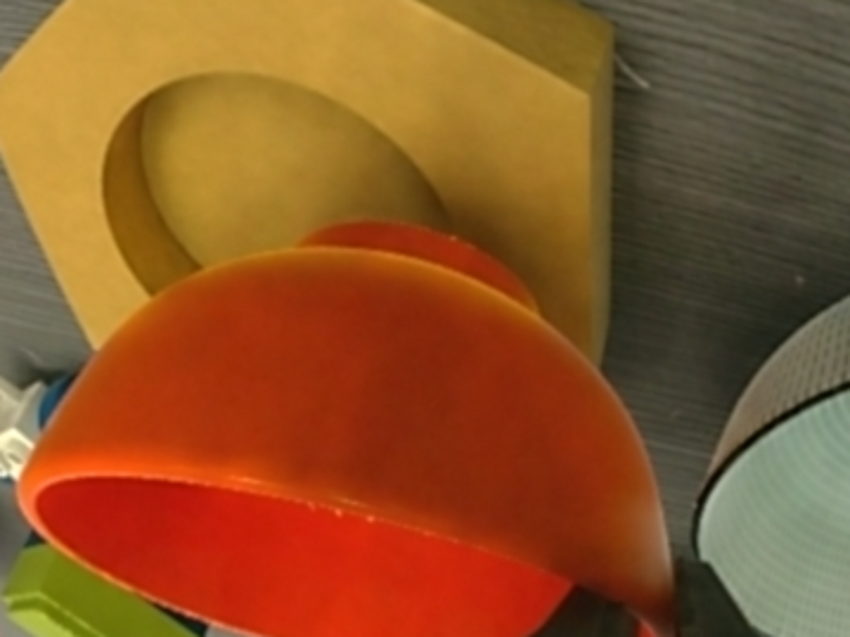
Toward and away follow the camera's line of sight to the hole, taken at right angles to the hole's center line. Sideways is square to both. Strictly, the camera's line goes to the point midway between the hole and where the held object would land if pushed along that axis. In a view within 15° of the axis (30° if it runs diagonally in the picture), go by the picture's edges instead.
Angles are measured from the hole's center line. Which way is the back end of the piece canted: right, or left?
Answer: It's canted right.
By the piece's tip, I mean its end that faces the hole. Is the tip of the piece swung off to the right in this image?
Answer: No.
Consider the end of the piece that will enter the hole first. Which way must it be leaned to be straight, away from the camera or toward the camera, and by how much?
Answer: Away from the camera, 10°
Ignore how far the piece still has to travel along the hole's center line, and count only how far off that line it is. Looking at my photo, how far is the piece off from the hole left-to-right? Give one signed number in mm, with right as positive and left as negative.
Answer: +29 mm
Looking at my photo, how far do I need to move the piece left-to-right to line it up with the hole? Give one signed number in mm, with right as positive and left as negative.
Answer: -29 mm
